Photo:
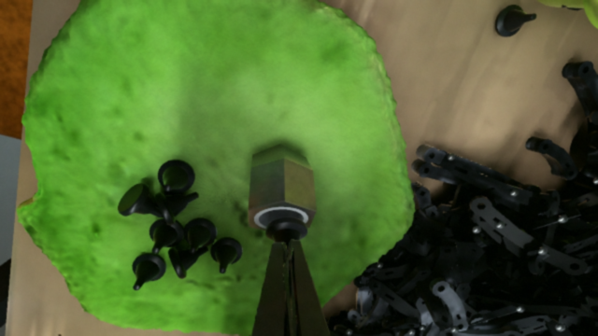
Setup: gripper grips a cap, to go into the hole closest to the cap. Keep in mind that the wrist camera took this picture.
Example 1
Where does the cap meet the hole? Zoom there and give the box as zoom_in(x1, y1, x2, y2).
zoom_in(240, 170, 350, 280)
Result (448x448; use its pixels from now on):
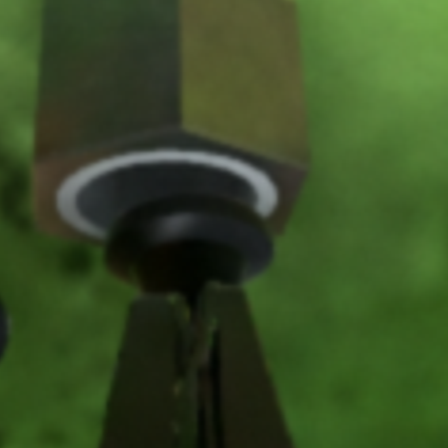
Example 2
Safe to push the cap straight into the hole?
No. Swing the cap's tail end 5.0 degrees farther from the camera, pivoting on its leading end. Shift the cap 2.0 mm left. Then slide it straight in.
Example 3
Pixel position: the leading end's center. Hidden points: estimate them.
x=188, y=230
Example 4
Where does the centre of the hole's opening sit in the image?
x=167, y=202
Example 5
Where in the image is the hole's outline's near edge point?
x=166, y=160
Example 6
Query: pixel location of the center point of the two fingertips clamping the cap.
x=193, y=348
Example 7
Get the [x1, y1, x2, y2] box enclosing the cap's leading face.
[104, 186, 272, 269]
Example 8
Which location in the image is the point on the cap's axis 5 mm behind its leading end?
x=189, y=279
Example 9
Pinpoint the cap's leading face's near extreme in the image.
x=188, y=186
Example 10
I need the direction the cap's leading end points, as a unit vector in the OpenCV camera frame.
[-0.05, -0.76, 0.65]
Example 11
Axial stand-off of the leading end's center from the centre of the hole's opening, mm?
2.8 mm
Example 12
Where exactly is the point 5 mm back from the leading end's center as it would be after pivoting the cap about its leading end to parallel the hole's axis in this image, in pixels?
x=189, y=282
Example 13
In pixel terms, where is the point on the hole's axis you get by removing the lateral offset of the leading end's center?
x=167, y=230
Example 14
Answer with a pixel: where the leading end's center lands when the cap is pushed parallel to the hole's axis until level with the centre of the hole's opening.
x=188, y=202
